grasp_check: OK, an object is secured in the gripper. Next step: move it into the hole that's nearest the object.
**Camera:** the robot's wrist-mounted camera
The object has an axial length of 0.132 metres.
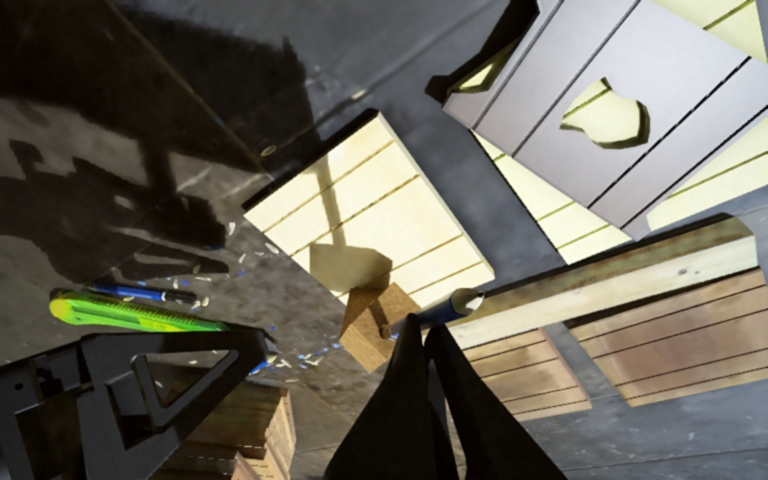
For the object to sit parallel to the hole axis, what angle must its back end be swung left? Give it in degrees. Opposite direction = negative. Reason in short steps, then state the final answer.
Leading end at [388, 334]
50 mm back along its center line: [408, 325]
If it were straight, that would be at [419, 304]
The difference has a component of 11.2 px left
At about 2.08 px/mm, that's 11.2 / 2.08 = 5.4 mm
Its back end leans asin(5.4 / 50) = 6° that way, so its leading end points right
So: -6
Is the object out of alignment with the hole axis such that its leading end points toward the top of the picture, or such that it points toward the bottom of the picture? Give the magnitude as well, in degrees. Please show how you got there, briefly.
Leading end at [388, 334]
50 mm back along its center line: [408, 325]
If it were straight, that would be at [419, 304]
The difference has a component of 21.4 px toward the bottom of the picture
At about 2.12 px/mm, that's 21.4 / 2.12 = 10.1 mm
Its back end leans asin(10.1 / 50) = 12° that way, so its leading end points toward the top of the picture
So: up, 12°
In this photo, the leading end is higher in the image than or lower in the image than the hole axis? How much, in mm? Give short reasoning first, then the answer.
Leading end at [388, 334], hole at [385, 332]
Gap along the axis ≈ 1.0 mm
Pushed straight in, it lands at [387, 334]
Its miss has a component of 2.3 px toward the bottom of the picture
Scale that way ≈ 1.72 px/mm
Offset = 2.3 / 1.72 = 1.3 mm
So: lower, 1.3 mm
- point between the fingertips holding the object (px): [420, 326]
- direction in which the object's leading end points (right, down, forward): [-0.17, 0.31, 0.94]
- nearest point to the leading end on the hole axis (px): [386, 331]
